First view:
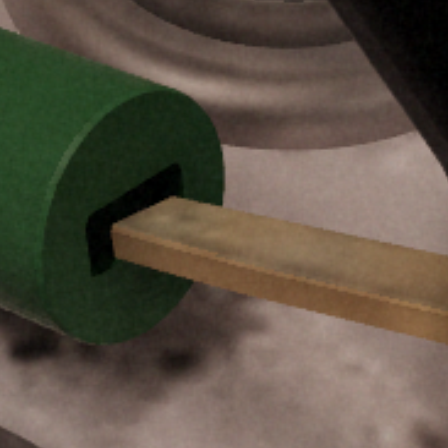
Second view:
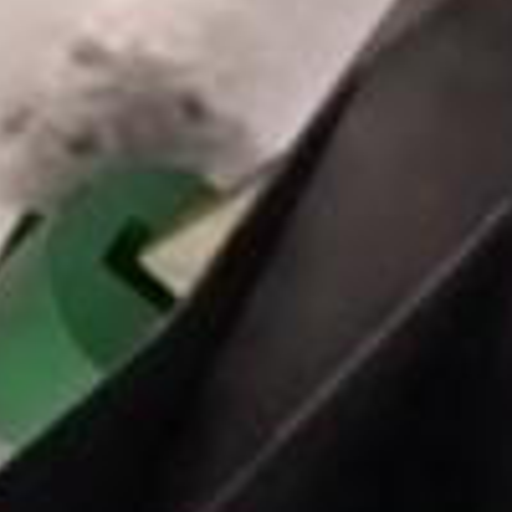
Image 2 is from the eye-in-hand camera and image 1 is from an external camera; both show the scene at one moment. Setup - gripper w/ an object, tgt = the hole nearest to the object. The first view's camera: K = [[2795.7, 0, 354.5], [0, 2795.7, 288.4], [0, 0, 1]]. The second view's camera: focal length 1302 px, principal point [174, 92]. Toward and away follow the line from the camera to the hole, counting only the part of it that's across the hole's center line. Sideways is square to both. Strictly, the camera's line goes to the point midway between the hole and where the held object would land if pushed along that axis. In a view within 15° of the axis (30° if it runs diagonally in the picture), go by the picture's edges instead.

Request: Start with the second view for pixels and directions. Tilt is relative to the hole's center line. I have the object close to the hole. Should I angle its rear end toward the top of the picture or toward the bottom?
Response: Top
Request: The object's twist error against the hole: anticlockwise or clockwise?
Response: The twist error is clockwise.
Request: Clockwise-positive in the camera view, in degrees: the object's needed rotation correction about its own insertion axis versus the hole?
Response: -6°
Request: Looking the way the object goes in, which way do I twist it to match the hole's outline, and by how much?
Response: Counterclockwise, 6°
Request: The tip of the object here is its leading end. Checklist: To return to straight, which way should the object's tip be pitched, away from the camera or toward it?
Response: The tip should be pitched 8° toward the camera.
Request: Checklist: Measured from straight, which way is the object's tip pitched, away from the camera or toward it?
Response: The tip is pitched 8° away from the camera.
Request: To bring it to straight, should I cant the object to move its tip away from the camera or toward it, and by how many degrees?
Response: Tip toward the camera, 8°
